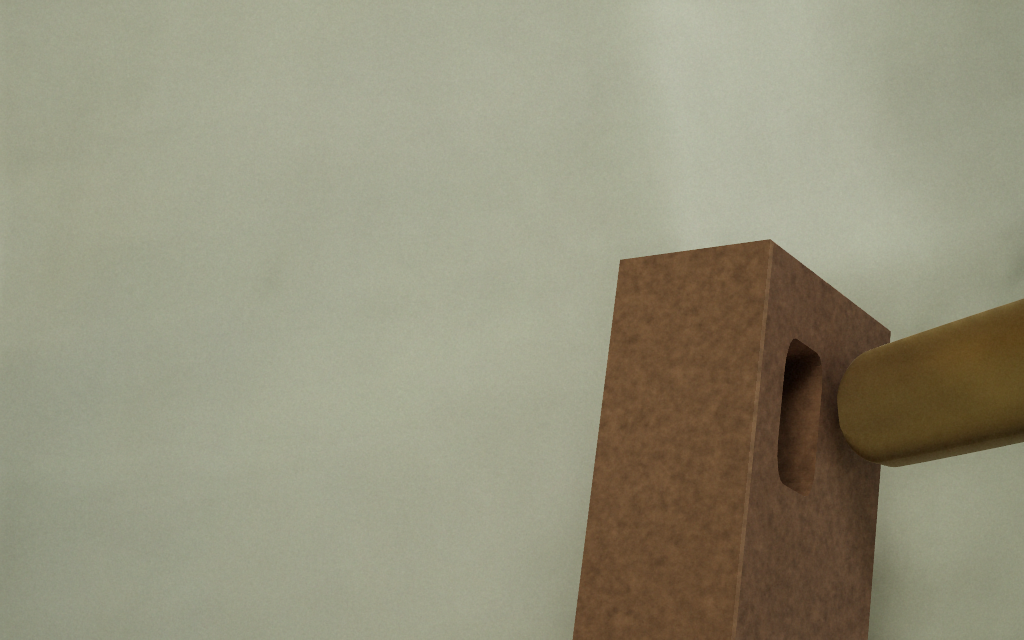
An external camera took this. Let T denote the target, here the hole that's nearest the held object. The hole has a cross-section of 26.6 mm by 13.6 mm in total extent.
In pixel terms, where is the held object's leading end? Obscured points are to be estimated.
(852, 416)
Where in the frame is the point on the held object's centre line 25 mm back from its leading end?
(973, 384)
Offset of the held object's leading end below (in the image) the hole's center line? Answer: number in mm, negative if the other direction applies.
0.6
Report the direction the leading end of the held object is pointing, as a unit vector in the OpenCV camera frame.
[-0.71, 0.25, 0.66]
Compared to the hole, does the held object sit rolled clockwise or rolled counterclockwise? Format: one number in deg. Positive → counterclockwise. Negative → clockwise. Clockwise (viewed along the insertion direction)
8
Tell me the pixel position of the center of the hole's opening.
(800, 417)
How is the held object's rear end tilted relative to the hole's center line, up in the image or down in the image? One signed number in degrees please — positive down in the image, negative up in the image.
-9
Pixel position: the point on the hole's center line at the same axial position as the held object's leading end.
(818, 415)
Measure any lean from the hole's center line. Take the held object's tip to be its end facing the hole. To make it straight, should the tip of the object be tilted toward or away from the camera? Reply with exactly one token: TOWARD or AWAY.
TOWARD
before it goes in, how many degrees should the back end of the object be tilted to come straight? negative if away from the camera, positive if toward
-6°
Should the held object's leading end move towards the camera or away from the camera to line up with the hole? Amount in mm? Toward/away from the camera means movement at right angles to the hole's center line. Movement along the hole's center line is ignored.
Towards, 12.9 mm
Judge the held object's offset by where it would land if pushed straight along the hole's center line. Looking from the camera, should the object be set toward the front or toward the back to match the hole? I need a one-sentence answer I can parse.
It should be set toward the front.
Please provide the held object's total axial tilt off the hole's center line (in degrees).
11 degrees
